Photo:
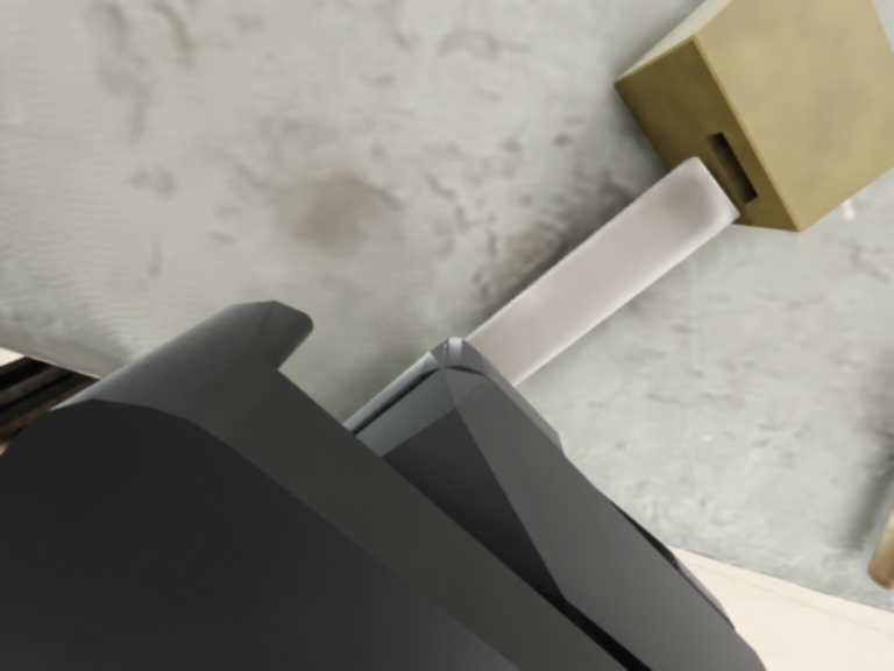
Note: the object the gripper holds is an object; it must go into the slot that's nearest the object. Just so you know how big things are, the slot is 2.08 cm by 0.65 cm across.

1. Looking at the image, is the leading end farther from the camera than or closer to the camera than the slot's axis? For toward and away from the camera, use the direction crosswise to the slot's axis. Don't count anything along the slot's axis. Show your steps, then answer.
Leading end at (715,185), slot at (734,171)
Gap along the axis ≈ 1.3 mm
Pushed straight in, it lands at (720,182)
Its miss has a component of 17.7 px farther from the camera
Scale that way ≈ 2.22 px/mm
Offset = 17.7 / 2.22 = 8.0 mm
So: Farther

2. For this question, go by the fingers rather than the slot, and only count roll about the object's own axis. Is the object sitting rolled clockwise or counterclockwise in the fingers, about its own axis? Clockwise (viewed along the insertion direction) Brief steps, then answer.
Across its leading end, its midline runs from (693,155) to (737,214)
Square in the fingers, that would run from (695,155) to (734,214)
So it's rolled about 8° counterclockwise
So: Counterclockwise

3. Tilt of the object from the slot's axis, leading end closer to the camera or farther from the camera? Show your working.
If it were straight, the object would be seen about 66° from end-on
It's seen about 70° from end-on
Its rear end leans 70 - 66 = 4° farther from the camera, so its leading end points closer to the camera
So: Closer

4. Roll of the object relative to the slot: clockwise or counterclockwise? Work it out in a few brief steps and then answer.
Across its leading end, its midline runs from (693,155) to (737,214)
Matched to the slot, that would run from (695,155) to (734,214)
So it's rolled about 8° counterclockwise
So: Counterclockwise
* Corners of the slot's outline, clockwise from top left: (704,135), (722,132), (765,207), (745,206)
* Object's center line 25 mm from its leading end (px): (630,252)
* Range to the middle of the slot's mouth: 12.3 cm
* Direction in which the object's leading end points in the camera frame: [0.73, -0.62, -0.28]
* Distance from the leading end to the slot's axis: 8.0 mm
